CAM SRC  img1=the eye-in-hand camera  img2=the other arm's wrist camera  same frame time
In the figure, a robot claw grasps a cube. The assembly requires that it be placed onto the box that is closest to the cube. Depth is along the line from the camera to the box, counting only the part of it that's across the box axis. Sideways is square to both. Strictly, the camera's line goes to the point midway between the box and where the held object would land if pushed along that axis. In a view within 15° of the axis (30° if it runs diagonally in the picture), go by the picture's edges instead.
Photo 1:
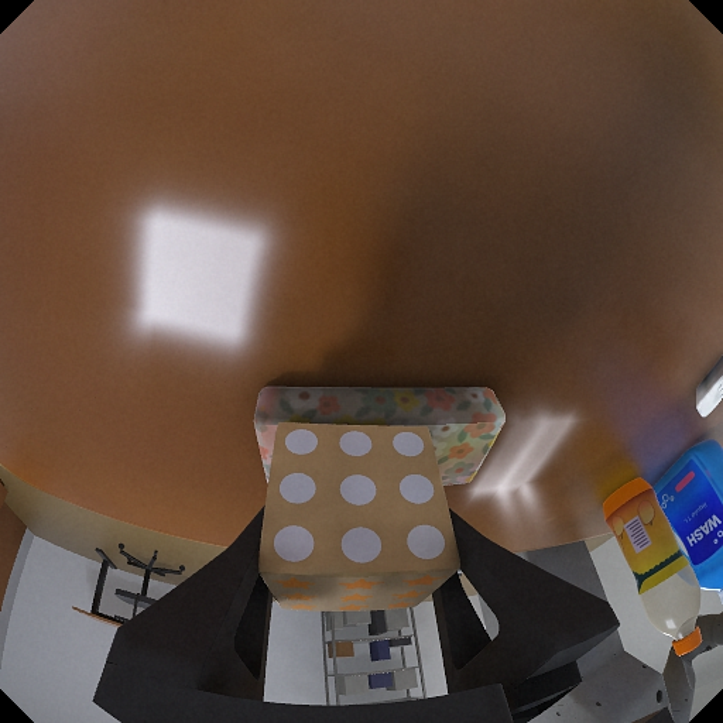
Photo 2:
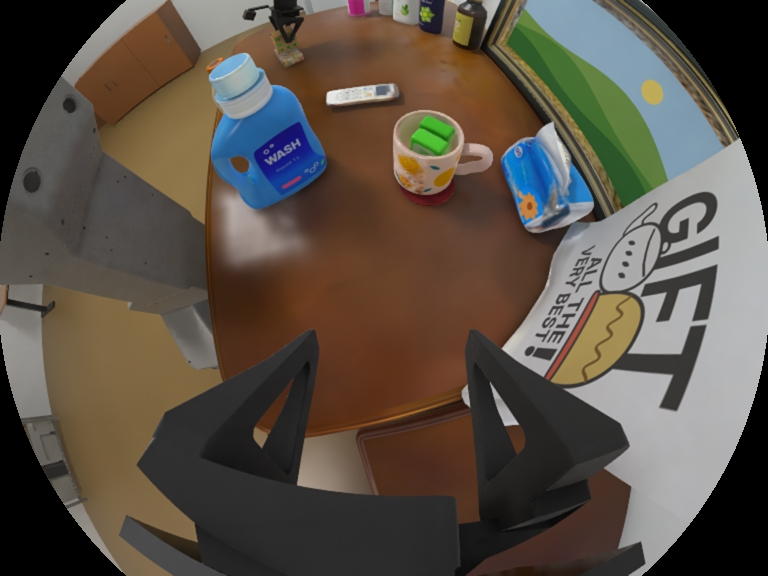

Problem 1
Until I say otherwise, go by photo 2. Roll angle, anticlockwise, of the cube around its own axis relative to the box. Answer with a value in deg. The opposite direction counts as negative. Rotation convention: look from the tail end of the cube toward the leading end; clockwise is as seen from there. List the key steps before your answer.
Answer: Across its leading end, its midline runs from [277, 51] to [296, 43]
Matched to the box, that would run from [277, 51] to [296, 43]
So it's rolled about 0°
Final answer: 0
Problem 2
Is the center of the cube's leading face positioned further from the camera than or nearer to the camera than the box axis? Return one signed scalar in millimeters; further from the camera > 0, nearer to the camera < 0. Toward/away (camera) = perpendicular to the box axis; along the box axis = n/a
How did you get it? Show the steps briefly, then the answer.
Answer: Photo 2: leading end at [287, 47], box at [287, 51]
Photo 1: leading end at [349, 467], box at [382, 461]
Let g be the gap along the axis, d the offset away from photo 2's camera, and s the offset to the right in photo 2
s ≈ 3.3 mm
In photo 2 it looks 12.3 mm out along the axis: 0.9 g + 0.43 d = 12.3
In photo 1 it looks -13.6 mm across the axis (right is positive): -0.94 d + 0.35 s = -13.6
Solving: g = 6.2 mm, d = 15.7 mm
Final answer: 15.7
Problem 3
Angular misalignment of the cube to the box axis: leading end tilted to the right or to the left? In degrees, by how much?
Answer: 0°
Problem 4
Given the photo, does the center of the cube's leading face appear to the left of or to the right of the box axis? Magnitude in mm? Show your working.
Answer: Leading end at [287, 47], box at [287, 51]
Gap along the axis ≈ 6.2 mm
Pushed straight on, it lands at [287, 48]
Its miss has a component of 1.3 px to the right
Scale that way ≈ 0.38 px/mm
Offset = 1.3 / 0.38 = 3.4 mm
Final answer: right, 3.4 mm
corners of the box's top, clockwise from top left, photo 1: [252, 420], [509, 417], [471, 484], [269, 491]
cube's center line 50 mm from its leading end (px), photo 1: [354, 585]
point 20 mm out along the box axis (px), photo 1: [388, 500]
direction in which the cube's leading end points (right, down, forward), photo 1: [-0.05, -0.61, 0.79]
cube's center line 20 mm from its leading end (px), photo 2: [285, 41]
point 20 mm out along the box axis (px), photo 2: [285, 45]
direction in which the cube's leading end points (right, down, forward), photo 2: [0.05, 0.20, 0.98]
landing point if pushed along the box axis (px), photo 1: [348, 455]
